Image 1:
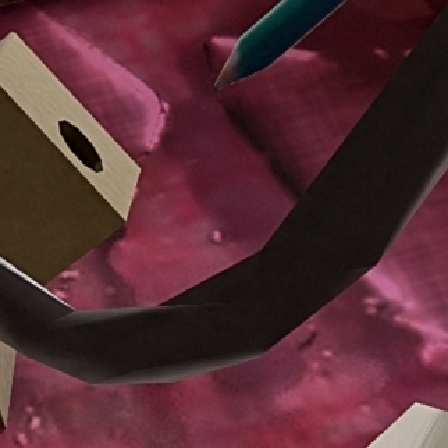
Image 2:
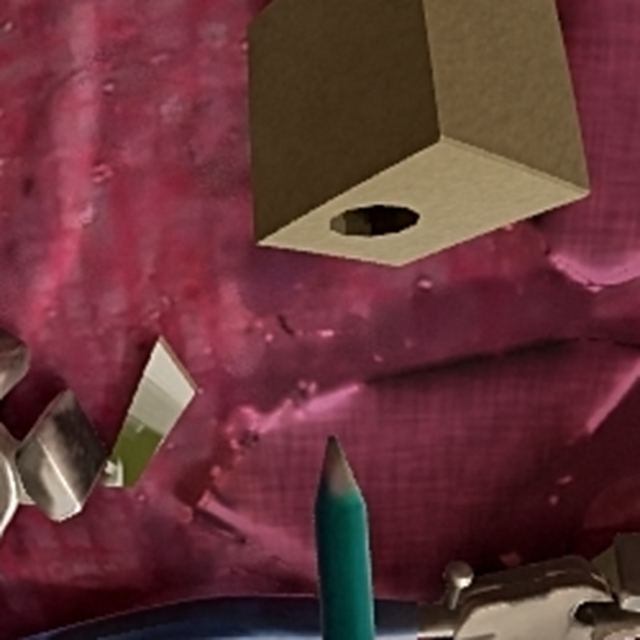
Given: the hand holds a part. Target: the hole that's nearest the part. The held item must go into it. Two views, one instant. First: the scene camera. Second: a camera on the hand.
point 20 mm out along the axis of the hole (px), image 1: (161, 81)
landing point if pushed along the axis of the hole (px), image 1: (99, 179)
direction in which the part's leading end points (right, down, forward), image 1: [-0.63, 0.65, 0.42]
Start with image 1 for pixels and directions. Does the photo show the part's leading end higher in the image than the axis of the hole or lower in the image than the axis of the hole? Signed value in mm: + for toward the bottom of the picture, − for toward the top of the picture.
7.0
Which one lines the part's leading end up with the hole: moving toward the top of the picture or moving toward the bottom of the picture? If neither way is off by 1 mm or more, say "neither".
up
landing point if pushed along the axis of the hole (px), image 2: (318, 230)
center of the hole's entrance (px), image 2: (374, 221)
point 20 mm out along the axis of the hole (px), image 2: (386, 367)
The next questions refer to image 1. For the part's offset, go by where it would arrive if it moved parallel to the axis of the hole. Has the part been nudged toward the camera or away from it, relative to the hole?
Toward it
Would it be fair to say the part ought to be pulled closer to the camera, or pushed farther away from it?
pushed
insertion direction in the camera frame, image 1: [-0.68, 0.62, 0.38]
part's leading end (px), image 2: (332, 436)
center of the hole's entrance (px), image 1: (80, 146)
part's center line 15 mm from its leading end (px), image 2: (340, 551)
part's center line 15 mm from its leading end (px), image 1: (278, 33)
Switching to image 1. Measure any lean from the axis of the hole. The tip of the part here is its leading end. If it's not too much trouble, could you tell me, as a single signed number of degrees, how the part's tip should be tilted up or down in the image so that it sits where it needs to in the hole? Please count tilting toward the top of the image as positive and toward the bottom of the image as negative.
+2°
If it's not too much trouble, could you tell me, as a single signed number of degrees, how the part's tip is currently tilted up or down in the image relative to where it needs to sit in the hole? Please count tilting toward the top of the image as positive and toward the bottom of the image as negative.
-2°
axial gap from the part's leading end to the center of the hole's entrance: 28.2 mm
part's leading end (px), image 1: (216, 87)
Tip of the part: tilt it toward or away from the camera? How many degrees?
Toward, 3°
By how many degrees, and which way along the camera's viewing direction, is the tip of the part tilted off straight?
3° away from the camera
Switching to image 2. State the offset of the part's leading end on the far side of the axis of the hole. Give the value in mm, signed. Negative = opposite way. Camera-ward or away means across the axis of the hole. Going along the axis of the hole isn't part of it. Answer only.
1.8
